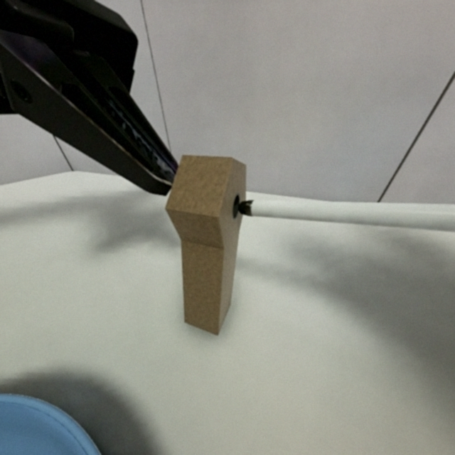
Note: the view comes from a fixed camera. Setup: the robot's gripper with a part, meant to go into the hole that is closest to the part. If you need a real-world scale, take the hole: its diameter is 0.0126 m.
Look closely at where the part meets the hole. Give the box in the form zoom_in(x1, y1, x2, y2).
zoom_in(200, 150, 300, 250)
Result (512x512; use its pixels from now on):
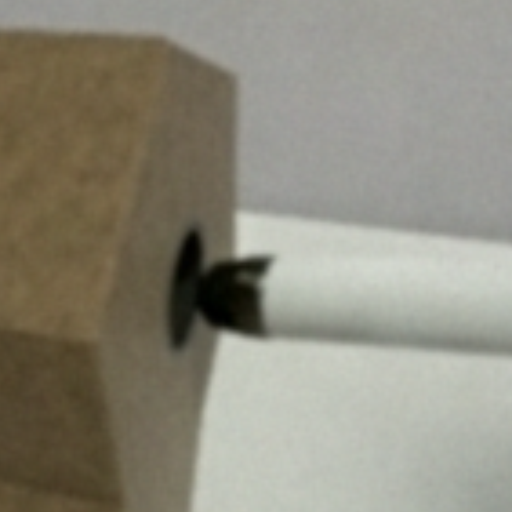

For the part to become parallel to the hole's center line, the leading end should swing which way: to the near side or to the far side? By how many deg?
near side, 13°

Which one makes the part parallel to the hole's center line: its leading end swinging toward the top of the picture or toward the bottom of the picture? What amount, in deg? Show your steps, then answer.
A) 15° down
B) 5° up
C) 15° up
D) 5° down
Leading end at (199, 294)
20 mm back along its center line: (386, 304)
If it were straight, that would be at (389, 321)
The difference has a component of 16.4 px toward the top of the picture
At about 10.22 px/mm, that's 16.4 / 10.22 = 1.6 mm
Its rear end leans asin(1.6 / 20) = 5° that way, so its leading end points toward the bottom of the picture
Answer: B
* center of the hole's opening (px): (186, 290)
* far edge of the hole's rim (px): (200, 292)
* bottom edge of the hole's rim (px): (178, 350)
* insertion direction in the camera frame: [-0.94, -0.17, 0.28]
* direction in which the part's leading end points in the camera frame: [-0.86, -0.11, 0.50]
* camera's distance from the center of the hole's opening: 8.1 cm

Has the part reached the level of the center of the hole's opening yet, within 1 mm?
yes
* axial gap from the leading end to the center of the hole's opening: 0.4 mm
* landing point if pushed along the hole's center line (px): (196, 294)
